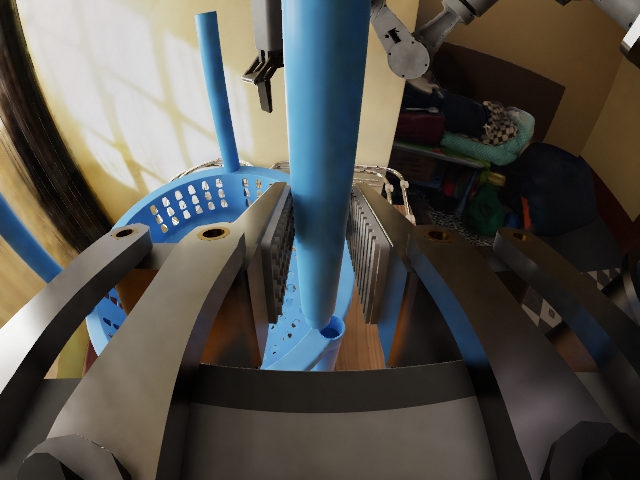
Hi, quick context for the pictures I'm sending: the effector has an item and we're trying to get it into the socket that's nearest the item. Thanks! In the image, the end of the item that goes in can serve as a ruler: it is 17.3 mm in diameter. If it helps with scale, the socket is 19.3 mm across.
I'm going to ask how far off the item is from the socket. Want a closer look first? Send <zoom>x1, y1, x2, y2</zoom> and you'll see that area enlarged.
<zoom>240, 240, 360, 360</zoom>
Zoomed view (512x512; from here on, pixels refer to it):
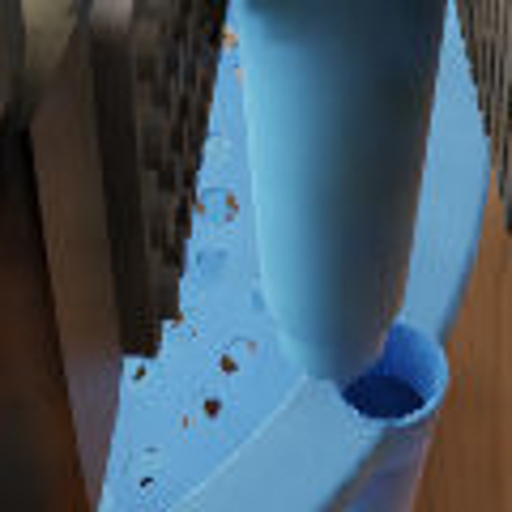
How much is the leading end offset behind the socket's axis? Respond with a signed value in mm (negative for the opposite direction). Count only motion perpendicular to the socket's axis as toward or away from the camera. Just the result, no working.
-6.0
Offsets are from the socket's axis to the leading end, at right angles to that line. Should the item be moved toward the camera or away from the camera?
away from the camera
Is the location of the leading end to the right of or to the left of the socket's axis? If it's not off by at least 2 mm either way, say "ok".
left
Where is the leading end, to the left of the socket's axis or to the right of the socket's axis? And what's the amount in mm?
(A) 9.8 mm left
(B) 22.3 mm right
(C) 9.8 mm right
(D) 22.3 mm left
A
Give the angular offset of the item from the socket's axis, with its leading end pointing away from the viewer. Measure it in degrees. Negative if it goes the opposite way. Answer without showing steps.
0
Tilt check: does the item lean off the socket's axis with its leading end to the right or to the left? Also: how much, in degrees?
0 degrees
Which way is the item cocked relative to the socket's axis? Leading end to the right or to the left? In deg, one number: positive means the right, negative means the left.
0
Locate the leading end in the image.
(332, 333)
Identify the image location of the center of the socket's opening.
(387, 370)
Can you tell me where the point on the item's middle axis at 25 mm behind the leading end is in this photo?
(334, 264)
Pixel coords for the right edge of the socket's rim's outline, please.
(440, 374)
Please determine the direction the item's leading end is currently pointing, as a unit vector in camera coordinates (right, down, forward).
[-0.02, 0.64, 0.77]
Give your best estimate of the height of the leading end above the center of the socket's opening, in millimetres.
29.2 mm
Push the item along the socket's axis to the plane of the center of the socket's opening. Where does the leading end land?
(331, 396)
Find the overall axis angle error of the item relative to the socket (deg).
0 degrees
